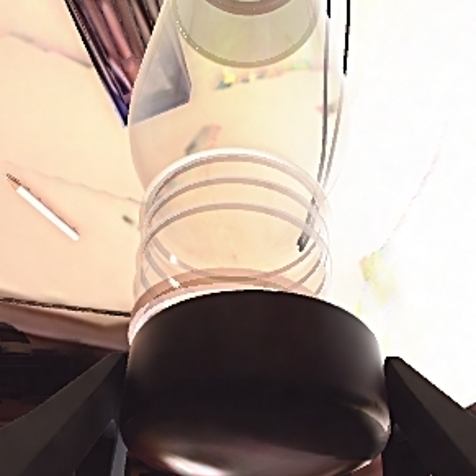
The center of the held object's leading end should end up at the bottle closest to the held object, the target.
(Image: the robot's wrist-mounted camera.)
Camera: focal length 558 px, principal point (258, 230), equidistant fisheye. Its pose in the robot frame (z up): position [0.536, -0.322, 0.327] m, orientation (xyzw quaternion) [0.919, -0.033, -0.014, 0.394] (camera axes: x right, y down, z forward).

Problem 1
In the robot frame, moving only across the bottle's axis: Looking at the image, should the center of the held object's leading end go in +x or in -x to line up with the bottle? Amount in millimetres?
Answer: -x, 6 mm
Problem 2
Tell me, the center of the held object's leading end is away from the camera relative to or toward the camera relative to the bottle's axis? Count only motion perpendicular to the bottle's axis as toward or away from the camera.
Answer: Toward
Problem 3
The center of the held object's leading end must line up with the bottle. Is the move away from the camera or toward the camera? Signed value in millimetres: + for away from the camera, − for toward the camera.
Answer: 3
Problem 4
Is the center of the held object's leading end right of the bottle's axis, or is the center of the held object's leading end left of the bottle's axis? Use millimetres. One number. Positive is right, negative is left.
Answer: 6
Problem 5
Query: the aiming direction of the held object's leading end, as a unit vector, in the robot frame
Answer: [0.01, 0.00, -1.00]
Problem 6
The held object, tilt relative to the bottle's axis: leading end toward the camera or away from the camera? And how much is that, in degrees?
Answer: 0 degrees
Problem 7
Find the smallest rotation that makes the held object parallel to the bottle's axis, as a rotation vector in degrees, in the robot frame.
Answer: [0, 1, 0]
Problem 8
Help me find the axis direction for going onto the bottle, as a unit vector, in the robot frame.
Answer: [0.00, 0.00, -1.00]
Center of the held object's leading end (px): (255, 363)
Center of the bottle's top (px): (230, 348)
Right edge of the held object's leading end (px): (378, 364)
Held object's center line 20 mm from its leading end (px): (254, 450)
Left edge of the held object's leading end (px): (132, 358)
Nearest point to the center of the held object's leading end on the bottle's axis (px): (230, 369)
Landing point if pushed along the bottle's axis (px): (255, 342)
